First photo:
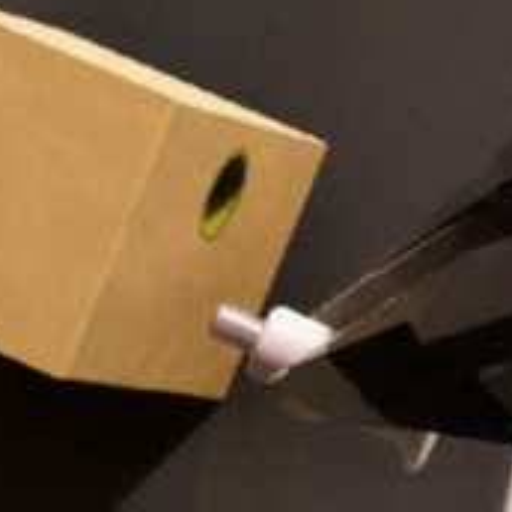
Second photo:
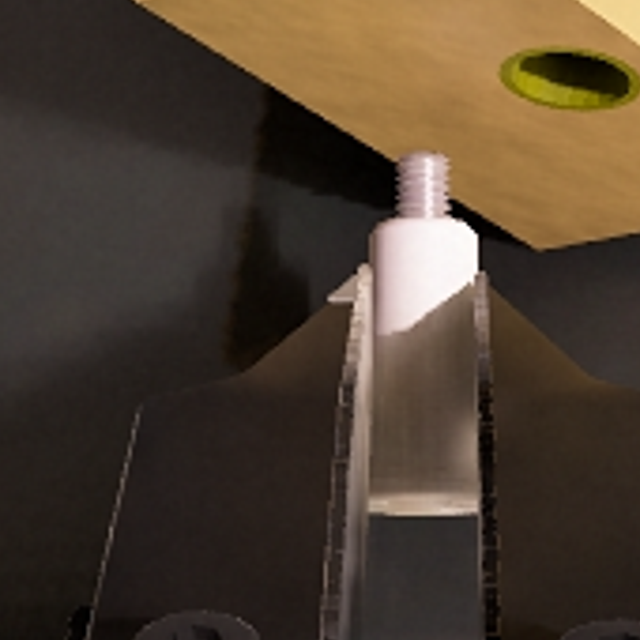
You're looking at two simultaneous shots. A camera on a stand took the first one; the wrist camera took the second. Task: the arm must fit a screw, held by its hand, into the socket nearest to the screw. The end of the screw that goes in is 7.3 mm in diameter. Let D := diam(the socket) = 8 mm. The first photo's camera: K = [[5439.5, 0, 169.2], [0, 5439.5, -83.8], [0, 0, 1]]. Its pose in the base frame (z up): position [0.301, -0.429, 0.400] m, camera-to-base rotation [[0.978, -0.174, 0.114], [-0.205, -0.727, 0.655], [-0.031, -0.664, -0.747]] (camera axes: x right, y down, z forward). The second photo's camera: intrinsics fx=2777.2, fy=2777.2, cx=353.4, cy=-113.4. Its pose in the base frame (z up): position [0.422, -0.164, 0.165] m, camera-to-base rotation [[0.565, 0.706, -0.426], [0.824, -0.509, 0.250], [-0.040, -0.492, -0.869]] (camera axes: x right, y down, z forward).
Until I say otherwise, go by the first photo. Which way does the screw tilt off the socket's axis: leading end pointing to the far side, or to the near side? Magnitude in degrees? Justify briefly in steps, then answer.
If it were straight, the screw would be seen about 71° from end-on
It's seen about 84° from end-on
Its rear end leans 84 - 71 = 13° to the far side, so its leading end points to the near side
=> 13° to the near side
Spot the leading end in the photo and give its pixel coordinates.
(212, 317)
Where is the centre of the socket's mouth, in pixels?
(224, 194)
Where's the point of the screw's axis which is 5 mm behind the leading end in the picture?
(260, 339)
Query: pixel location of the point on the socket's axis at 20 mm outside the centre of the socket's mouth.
(410, 274)
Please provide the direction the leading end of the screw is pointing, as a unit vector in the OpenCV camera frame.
[-0.91, -0.40, 0.14]
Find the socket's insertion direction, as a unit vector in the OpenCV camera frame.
[-0.86, -0.36, 0.35]
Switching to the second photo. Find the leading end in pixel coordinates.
(422, 154)
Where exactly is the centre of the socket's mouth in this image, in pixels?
(570, 79)
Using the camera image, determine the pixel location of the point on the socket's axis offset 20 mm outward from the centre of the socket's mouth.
(540, 365)
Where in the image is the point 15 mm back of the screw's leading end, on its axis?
(422, 375)
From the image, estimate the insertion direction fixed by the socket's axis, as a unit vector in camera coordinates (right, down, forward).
[0.13, -0.87, 0.48]
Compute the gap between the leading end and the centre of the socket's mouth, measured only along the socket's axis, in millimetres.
4.0
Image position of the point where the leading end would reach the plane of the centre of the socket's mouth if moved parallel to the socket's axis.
(429, 101)
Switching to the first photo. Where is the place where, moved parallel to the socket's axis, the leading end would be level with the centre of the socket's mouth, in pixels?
(176, 301)
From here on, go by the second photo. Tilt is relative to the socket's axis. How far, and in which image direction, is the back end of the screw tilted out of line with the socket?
7° to the right
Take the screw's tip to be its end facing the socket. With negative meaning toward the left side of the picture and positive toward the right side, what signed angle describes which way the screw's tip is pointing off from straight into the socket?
-7°
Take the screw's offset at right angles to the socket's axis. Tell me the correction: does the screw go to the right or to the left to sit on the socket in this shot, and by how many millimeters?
To the right, 9.3 millimeters
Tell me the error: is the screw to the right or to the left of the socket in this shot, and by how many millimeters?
To the left, 9.3 millimeters
